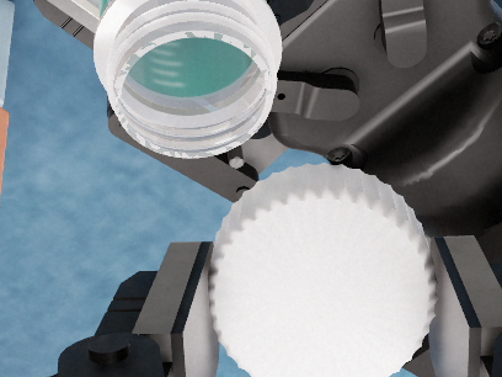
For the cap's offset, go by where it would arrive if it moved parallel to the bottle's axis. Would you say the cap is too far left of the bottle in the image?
No
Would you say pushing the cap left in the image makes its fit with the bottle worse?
No
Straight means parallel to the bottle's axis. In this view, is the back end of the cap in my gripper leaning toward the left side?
Yes
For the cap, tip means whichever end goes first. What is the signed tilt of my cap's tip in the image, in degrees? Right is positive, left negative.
6°
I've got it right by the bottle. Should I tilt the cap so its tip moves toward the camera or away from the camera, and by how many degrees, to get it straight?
Tip toward the camera, 26°
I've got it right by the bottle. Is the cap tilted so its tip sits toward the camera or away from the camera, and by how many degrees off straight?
Tip away from the camera, 26°
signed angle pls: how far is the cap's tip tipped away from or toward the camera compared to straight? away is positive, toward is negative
+26°
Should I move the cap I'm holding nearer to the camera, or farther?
I should move it nearer.
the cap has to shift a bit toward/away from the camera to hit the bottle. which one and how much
toward, 10.1 mm
